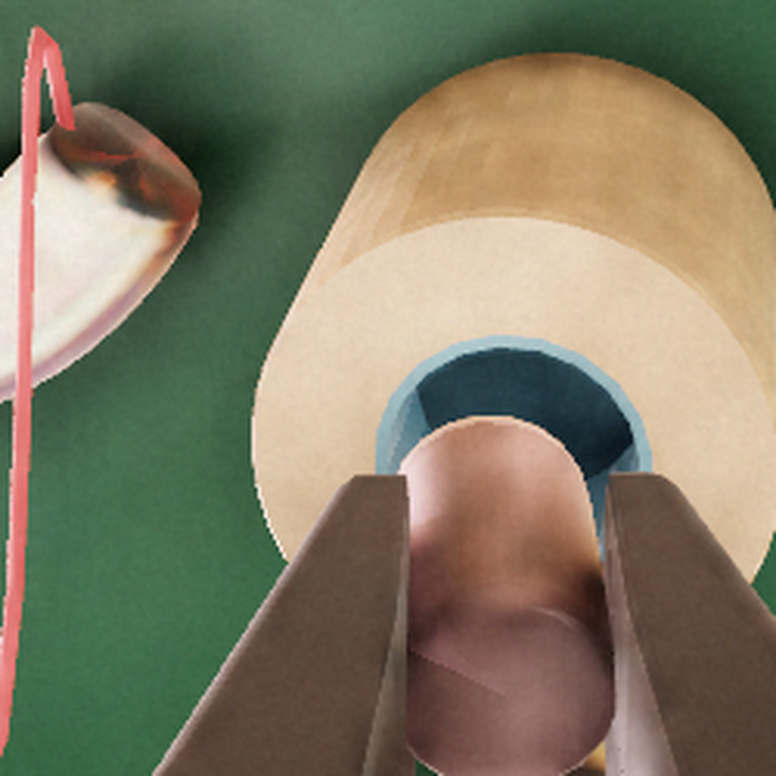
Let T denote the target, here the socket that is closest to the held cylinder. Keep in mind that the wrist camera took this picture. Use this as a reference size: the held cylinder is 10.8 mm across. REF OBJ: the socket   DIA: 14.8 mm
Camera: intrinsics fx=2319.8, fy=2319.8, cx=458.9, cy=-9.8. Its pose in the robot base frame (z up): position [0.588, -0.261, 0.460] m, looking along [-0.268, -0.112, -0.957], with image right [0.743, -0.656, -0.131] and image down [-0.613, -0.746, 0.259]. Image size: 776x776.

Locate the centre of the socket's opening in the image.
(512, 464)

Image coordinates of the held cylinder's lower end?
(487, 500)

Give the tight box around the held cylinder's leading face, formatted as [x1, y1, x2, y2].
[388, 409, 586, 588]

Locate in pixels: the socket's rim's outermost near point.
(541, 351)

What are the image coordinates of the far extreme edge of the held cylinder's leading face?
(466, 587)

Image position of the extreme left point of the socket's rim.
(389, 432)

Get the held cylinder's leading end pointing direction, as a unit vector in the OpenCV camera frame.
[-0.03, -0.27, 0.96]

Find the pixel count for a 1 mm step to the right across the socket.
17.1

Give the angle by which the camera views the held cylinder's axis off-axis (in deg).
28

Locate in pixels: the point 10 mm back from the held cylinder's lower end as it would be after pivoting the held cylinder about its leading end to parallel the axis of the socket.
(463, 593)

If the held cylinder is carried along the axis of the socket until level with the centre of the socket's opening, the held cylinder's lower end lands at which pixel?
(509, 415)

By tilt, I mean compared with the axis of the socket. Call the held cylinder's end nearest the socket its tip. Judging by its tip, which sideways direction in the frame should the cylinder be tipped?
Right

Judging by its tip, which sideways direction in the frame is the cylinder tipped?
Left

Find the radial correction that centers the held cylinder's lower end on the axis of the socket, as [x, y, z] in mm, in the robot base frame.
[-1.9, -2.5, 0.0]

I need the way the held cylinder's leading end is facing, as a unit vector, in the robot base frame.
[-0.11, 0.11, -0.99]

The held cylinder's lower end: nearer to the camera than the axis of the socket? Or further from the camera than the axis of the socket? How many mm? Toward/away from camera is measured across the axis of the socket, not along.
3.0 mm nearer

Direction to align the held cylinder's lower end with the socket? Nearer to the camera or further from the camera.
Further

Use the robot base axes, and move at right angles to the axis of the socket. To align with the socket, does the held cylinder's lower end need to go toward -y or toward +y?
-y

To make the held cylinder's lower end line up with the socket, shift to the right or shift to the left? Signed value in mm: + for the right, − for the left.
0.9

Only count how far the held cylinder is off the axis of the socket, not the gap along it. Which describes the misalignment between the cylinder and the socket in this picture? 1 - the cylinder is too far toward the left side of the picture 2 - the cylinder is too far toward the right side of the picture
1
